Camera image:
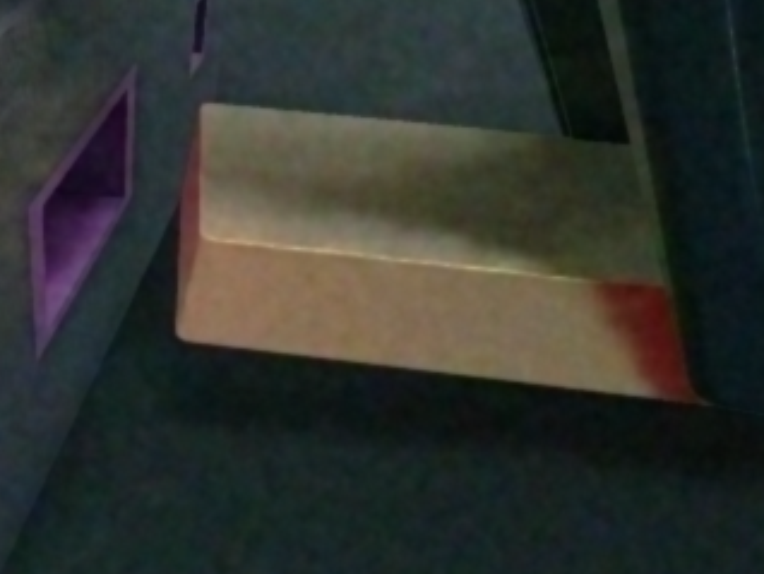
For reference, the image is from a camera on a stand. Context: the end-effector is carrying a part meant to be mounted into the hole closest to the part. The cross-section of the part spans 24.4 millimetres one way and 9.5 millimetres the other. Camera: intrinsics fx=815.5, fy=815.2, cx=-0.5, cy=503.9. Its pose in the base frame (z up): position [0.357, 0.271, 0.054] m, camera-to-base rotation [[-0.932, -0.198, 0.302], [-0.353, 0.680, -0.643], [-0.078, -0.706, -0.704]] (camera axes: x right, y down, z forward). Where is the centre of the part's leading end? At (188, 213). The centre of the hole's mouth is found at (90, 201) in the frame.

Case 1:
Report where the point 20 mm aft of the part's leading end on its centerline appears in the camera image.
(423, 239)
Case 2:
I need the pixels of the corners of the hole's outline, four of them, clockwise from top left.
(127, 87), (124, 197), (47, 330), (42, 206)
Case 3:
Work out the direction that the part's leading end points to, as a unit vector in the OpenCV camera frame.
[-0.99, -0.14, 0.09]
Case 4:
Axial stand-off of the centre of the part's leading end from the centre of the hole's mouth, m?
0.0090 m
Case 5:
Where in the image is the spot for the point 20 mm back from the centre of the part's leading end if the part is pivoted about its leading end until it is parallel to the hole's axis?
(437, 236)
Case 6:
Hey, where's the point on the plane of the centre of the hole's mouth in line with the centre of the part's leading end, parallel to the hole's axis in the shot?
(90, 205)
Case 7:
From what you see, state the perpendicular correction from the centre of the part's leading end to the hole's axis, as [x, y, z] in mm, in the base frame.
[0.0, 0.1, 0.4]
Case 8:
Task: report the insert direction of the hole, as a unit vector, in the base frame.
[1.00, 0.00, 0.00]
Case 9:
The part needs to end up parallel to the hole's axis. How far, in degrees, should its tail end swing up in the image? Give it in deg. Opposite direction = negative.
1
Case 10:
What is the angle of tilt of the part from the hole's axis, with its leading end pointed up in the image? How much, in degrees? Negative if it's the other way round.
1
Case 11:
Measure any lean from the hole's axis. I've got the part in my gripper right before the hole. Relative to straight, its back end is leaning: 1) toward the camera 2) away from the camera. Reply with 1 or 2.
2
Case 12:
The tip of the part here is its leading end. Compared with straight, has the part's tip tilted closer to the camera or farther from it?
Closer to the camera.
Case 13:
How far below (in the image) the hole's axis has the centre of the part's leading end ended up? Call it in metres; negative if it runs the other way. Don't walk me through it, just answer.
0.0003
